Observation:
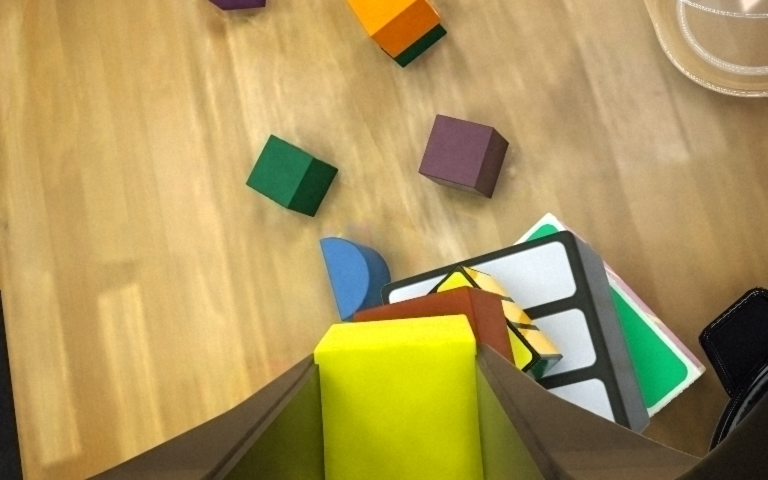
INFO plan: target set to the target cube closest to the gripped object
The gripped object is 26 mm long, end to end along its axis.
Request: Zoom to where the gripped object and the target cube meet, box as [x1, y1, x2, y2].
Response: [170, 120, 530, 480]
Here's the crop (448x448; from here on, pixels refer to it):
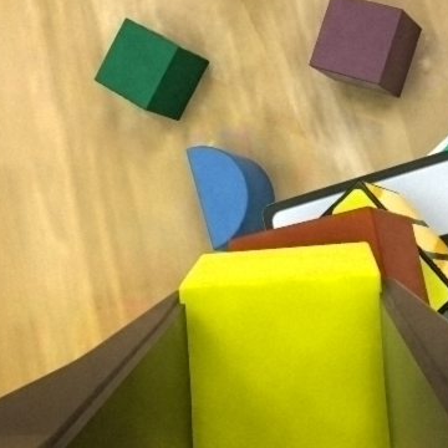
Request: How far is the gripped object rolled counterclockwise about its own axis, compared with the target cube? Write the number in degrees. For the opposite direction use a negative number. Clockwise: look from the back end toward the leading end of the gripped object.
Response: -9
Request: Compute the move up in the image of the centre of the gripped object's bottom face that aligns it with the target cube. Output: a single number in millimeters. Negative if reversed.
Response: 4.3
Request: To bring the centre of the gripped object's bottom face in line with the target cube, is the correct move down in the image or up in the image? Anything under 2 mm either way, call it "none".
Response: up
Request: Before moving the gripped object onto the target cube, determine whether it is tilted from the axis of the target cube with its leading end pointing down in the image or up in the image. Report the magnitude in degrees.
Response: 12 degrees up
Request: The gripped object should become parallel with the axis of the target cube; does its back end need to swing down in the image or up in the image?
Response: up
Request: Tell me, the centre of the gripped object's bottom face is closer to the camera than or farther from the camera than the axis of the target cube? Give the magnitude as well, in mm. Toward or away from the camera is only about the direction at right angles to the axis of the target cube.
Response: 0.9 mm farther
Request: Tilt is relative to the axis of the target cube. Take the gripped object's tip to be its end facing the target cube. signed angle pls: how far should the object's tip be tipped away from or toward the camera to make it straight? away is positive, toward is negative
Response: -19°
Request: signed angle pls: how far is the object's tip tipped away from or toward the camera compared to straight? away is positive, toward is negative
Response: +19°
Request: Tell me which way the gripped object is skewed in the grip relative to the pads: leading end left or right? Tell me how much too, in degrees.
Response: 0 degrees
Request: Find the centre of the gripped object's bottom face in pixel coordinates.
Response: [291, 330]
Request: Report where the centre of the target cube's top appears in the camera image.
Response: [310, 301]
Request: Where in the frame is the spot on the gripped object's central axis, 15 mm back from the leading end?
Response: [288, 356]
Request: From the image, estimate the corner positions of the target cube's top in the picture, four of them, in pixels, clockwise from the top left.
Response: [224, 239], [370, 203], [405, 368], [252, 396]
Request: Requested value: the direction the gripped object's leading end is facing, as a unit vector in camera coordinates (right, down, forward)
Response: [0.05, -0.05, 1.00]
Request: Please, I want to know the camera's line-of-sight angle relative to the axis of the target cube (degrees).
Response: 20
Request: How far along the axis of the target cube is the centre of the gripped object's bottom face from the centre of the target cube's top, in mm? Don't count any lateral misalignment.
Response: 7.2 mm
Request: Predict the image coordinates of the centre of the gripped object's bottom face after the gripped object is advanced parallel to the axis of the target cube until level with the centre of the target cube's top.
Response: [307, 328]
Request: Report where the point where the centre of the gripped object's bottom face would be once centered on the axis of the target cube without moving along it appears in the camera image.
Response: [294, 301]
